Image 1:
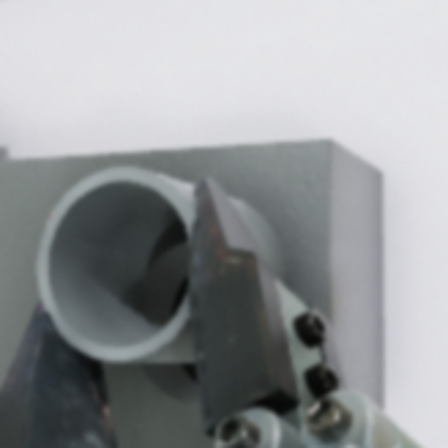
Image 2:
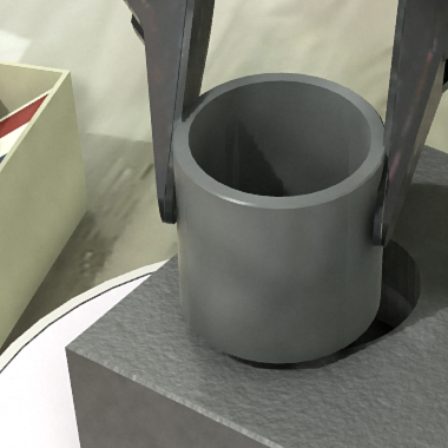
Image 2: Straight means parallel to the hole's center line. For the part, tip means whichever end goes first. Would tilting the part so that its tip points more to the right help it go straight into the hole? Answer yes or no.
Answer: yes
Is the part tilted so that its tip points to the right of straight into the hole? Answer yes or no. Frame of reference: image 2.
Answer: no
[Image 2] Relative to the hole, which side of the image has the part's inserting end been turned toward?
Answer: Left
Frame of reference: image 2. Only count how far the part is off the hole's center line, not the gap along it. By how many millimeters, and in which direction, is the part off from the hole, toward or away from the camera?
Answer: 5.5 mm toward the camera
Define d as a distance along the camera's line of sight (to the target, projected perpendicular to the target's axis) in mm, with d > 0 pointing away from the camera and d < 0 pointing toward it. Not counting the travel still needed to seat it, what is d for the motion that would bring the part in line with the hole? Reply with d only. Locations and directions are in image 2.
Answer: 5.5
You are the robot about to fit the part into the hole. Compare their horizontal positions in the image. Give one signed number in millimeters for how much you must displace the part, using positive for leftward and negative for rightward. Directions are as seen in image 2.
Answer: -6.8 mm
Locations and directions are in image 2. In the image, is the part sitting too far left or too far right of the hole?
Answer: Left
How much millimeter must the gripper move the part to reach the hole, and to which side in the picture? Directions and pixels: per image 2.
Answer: 6.8 mm to the right
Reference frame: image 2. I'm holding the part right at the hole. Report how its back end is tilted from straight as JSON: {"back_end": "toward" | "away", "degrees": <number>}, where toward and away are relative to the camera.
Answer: {"back_end": "toward", "degrees": 4}
